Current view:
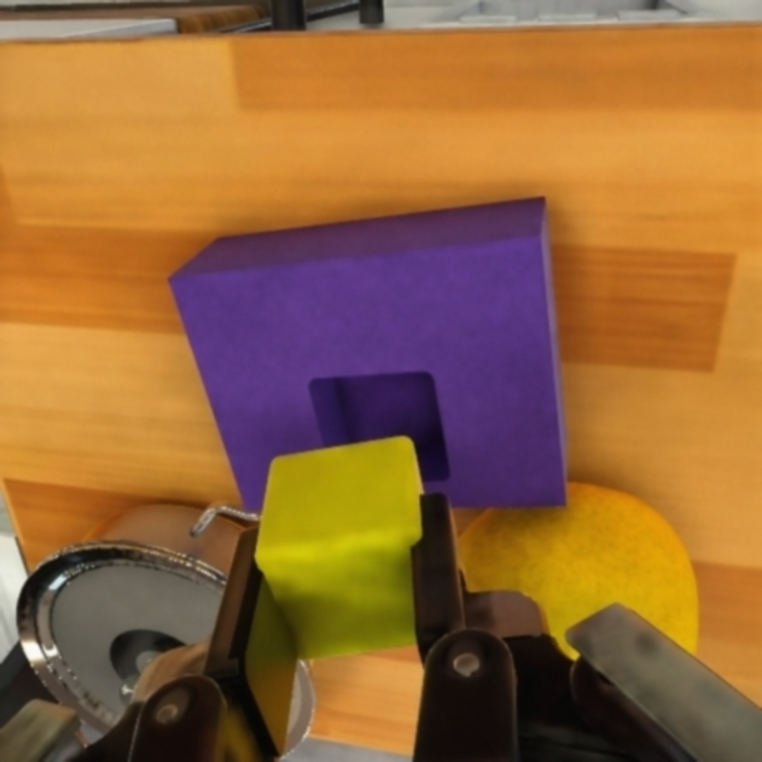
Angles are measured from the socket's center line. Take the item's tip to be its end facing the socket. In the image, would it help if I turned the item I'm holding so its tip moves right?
Yes
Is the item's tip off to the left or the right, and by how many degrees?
The left, 13.3°
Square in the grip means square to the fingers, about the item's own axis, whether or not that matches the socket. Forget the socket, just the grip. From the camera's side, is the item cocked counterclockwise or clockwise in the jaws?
clockwise
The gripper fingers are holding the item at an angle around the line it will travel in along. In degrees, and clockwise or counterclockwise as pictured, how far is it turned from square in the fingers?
2.2 degrees, clockwise
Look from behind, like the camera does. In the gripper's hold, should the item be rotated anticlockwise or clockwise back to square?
It should be rotated anticlockwise by 2.2 degrees.
